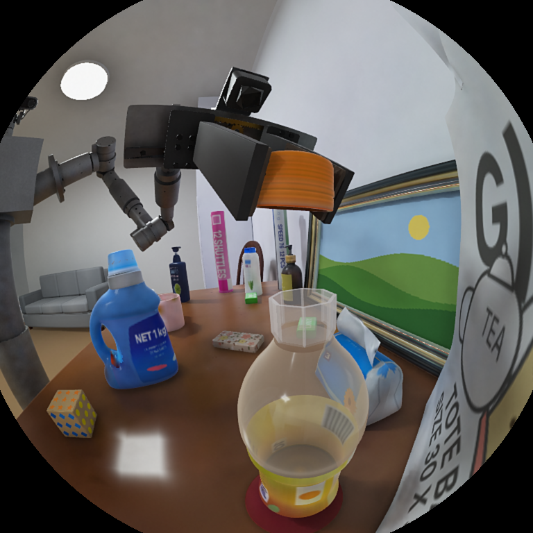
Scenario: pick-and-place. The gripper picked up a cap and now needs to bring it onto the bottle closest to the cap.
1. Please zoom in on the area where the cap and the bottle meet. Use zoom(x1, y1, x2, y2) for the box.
zoom(160, 160, 410, 410)
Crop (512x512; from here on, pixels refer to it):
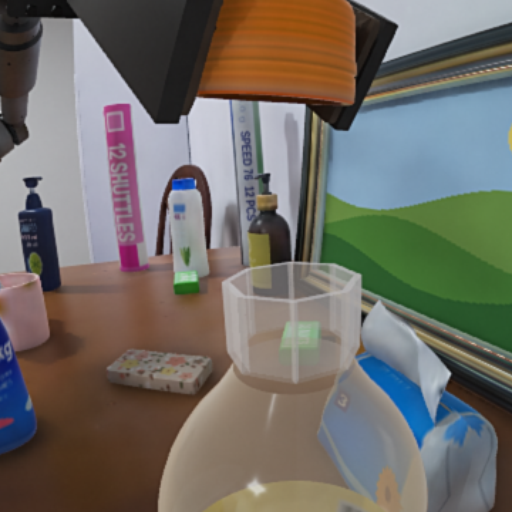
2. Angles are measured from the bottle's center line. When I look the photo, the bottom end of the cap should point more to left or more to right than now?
right
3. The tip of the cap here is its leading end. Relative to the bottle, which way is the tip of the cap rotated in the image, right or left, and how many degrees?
Left, 7.6 degrees
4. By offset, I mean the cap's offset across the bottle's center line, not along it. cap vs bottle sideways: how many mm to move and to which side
2.2 mm, right
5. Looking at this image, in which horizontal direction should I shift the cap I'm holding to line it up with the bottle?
To the right.
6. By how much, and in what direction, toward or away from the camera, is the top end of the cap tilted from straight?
5.7° toward the camera
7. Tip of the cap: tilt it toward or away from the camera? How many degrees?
Toward, 5.7°
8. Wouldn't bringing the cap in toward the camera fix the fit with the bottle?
Yes
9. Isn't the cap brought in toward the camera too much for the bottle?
No
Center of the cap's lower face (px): [268, 99]
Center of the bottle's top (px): [291, 278]
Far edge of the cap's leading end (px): [270, 102]
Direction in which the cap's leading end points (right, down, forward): [-0.04, 0.97, 0.25]
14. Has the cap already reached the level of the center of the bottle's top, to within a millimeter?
No
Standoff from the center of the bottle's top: 33.8 mm
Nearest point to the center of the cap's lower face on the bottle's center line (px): [280, 96]
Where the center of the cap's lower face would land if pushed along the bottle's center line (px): [280, 276]
